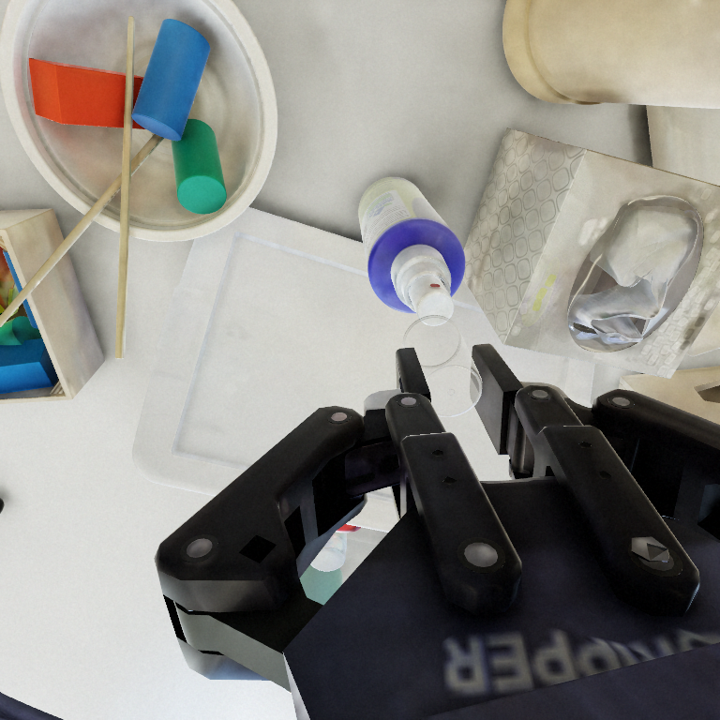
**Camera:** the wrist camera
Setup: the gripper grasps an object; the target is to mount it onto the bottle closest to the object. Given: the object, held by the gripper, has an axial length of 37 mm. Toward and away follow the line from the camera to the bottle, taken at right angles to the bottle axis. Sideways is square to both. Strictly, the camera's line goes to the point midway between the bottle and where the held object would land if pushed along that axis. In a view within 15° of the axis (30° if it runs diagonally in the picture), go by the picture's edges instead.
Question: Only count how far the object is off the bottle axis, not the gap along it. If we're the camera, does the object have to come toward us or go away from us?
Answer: toward us
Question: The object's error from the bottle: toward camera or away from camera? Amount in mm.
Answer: Away from camera, 3.2 mm.
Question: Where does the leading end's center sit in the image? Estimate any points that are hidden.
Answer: (431, 342)
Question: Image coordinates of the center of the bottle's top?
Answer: (435, 309)
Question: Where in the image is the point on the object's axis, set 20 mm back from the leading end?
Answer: (441, 366)
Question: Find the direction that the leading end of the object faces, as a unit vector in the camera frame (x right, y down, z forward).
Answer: [-0.04, -0.47, 0.88]
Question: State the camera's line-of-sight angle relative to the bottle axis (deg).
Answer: 26
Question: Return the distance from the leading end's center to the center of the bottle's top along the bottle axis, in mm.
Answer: 19.2
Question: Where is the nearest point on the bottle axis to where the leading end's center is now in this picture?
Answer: (444, 329)
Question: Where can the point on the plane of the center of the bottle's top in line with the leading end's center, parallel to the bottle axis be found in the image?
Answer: (424, 321)
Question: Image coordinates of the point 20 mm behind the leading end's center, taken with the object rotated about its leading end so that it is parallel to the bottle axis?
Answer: (441, 367)
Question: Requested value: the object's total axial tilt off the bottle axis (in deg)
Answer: 1
